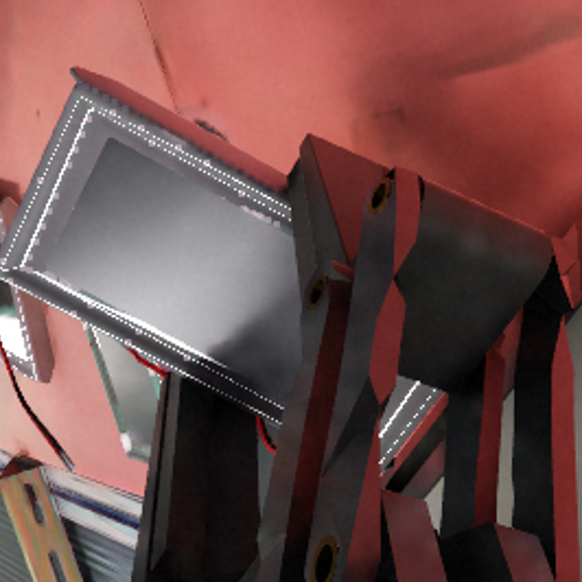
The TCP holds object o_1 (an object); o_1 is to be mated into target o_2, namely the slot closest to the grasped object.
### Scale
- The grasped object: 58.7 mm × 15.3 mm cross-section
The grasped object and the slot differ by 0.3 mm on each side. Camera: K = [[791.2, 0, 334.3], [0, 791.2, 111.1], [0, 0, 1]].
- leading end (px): [448, 392]
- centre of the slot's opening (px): [436, 433]
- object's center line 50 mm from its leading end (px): [274, 297]
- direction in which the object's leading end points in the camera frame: [0.87, 0.49, 0.06]
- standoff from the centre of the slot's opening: 2.2 mm
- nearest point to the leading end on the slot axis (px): [428, 428]
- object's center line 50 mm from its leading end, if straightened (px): [282, 281]
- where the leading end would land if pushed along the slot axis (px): [456, 397]

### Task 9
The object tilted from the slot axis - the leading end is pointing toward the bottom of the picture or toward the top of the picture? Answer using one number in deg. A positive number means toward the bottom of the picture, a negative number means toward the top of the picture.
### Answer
-5

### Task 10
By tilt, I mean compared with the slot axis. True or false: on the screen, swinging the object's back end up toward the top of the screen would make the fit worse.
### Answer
False

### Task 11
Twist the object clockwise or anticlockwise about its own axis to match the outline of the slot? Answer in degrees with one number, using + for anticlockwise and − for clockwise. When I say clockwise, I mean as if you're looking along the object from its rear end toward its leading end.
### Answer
-1

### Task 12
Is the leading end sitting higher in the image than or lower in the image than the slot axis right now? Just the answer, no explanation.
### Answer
higher

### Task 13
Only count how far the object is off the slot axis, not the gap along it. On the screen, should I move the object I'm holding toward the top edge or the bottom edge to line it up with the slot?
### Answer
bottom

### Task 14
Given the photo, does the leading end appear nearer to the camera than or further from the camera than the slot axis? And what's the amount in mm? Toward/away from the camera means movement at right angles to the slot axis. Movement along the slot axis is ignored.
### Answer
Can't tell exactly from this view: somewhere between 5.0 mm nearer and 5.0 mm further. I'd look again from closer, or from another side.

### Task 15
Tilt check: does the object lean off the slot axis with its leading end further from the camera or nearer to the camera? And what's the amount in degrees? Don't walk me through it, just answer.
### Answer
further, 8°

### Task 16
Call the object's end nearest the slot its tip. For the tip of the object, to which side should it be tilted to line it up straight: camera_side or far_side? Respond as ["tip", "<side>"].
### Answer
["tip", "camera_side"]
